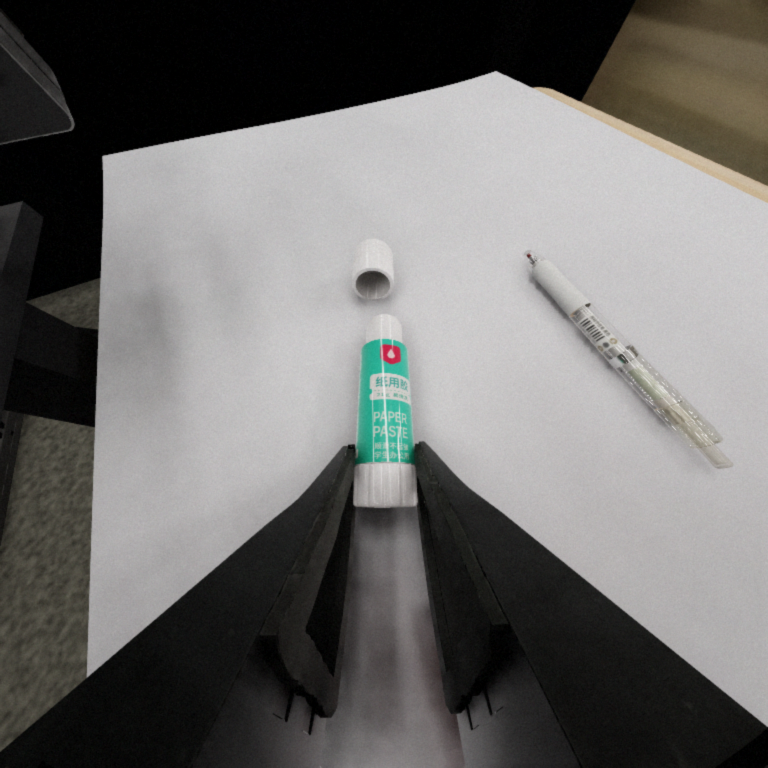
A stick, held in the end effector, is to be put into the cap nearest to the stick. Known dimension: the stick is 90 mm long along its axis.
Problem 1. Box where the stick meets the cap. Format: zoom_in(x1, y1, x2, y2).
zoom_in(220, 230, 490, 500)
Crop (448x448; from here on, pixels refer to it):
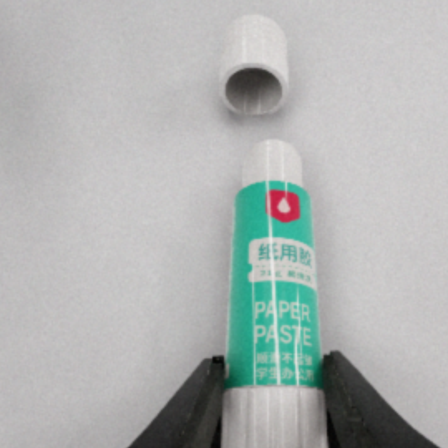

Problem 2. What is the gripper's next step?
Swing the stick's back end 3° away from the viewer, pivoting on its leading end. Shift the stick 7 mm to the left and 2 mm toward the viewer. Then push it straight in.
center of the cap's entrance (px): (253, 92)
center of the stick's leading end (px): (272, 157)
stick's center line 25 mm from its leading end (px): (272, 220)
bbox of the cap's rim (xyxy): [225, 67, 282, 114]
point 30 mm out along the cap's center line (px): (252, 158)
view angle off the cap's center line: 42°
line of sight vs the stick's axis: 49°
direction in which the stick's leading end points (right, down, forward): [-0.01, -0.89, 0.45]
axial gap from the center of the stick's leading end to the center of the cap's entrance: 28 mm
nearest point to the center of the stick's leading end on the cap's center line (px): (252, 153)
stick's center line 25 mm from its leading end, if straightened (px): (272, 222)
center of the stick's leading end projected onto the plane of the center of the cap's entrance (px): (271, 97)
